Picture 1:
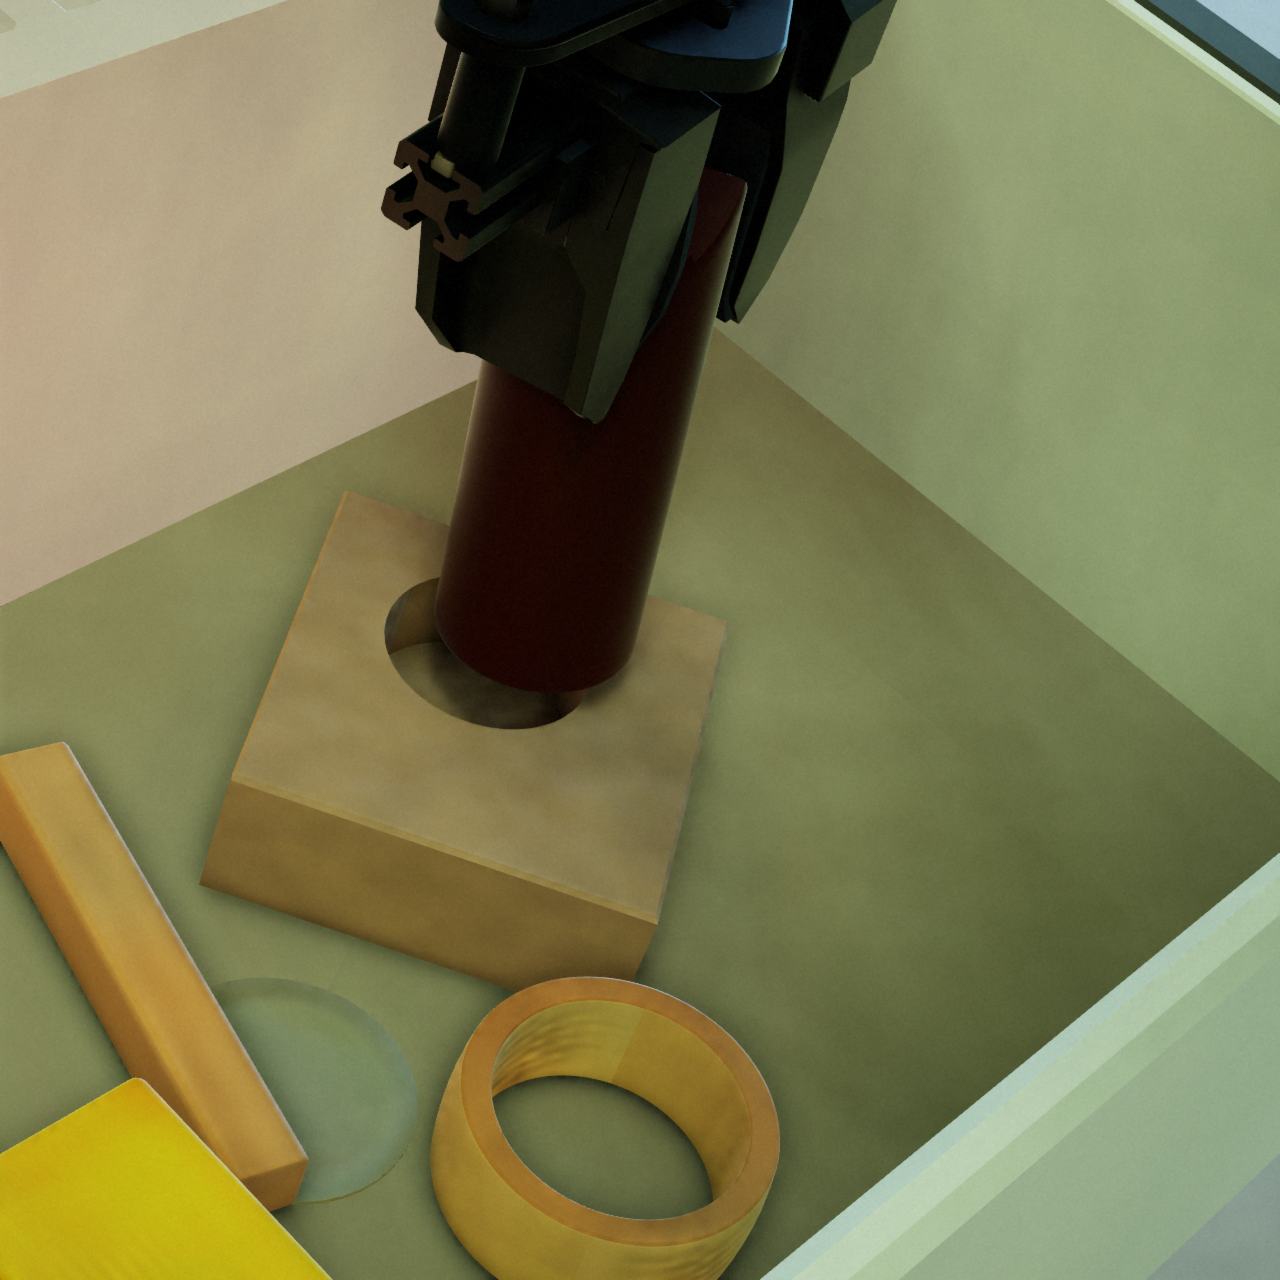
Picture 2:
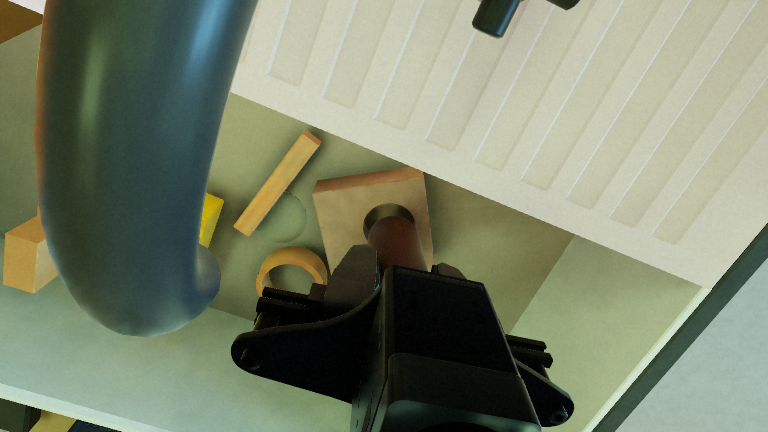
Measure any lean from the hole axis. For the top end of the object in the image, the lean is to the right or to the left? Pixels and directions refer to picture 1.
left
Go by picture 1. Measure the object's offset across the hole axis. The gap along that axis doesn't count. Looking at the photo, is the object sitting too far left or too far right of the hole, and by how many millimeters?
Too far right, 4.6 mm
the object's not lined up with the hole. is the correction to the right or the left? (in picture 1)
to the left
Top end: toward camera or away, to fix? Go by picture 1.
toward
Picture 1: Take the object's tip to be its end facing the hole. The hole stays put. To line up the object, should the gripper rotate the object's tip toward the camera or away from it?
Rotate the tip 2° away from the camera.
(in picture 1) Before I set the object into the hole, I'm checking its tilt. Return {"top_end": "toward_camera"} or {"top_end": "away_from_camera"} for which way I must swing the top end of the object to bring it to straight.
{"top_end": "toward_camera"}
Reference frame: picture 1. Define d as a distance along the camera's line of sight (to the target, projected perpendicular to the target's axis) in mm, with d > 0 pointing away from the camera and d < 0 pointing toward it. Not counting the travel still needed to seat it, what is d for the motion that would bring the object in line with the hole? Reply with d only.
-1.5
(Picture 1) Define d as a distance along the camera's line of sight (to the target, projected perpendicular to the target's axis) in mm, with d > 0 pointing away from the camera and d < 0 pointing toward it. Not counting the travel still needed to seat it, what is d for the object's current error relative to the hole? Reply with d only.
1.5
